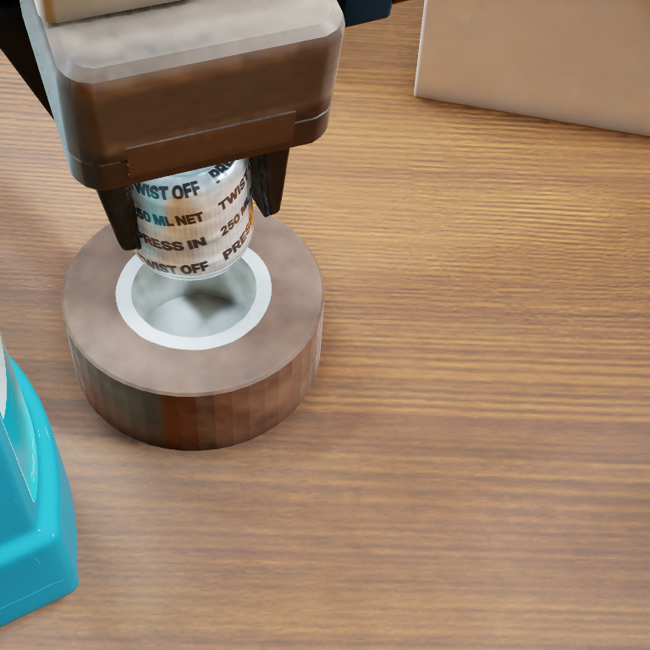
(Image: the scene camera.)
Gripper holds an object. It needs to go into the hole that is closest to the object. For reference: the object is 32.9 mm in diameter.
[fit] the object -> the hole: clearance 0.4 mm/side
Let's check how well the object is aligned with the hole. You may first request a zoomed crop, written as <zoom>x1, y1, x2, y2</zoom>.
<zoom>70, 80, 390, 400</zoom>
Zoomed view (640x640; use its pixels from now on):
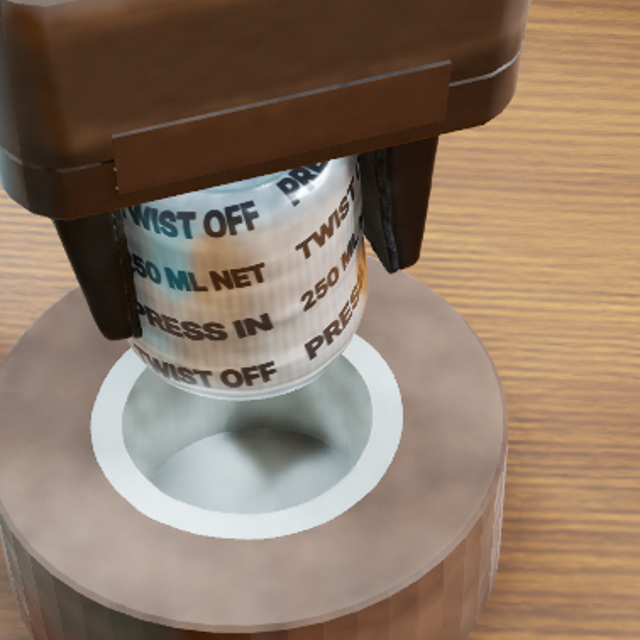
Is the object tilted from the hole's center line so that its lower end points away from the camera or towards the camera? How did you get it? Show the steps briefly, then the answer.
If it were straight, the object would be seen about 44° from end-on
It's seen about 37° from end-on
Its tail end leans 44 - 37 = 7° towards the camera, so its lower end points away from the camera
Final answer: away
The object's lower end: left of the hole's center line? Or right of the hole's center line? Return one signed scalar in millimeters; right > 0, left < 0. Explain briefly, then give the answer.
Lower end at (244, 309), hole at (247, 416)
Gap along the axis ≈ 14.9 mm
Pushed straight in, it lands at (249, 384)
Its miss has a component of 3.6 px right
Scale that way ≈ 7.42 px/mm
Offset = 3.6 / 7.42 = 0.5 mm
Final answer: 0.5
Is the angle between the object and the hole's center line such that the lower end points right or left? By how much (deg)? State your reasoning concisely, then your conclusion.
Lower end at (244, 309)
20 mm back along its center line: (233, 210)
If it were straight, that would be at (236, 197)
The difference has a component of 3.7 px left
At about 8.16 px/mm, that's 3.7 / 8.16 = 0.5 mm
Its tail end leans asin(0.5 / 20) = 1° that way, so its lower end points right
Final answer: right, 1°
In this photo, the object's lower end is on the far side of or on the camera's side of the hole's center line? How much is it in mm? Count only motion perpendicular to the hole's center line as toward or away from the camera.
far side, 5.6 mm
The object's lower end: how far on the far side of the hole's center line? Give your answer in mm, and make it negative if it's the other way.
5.6
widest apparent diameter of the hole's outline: 251 px
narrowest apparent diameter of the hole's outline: 187 px
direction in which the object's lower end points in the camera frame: [-0.04, 0.53, 0.84]
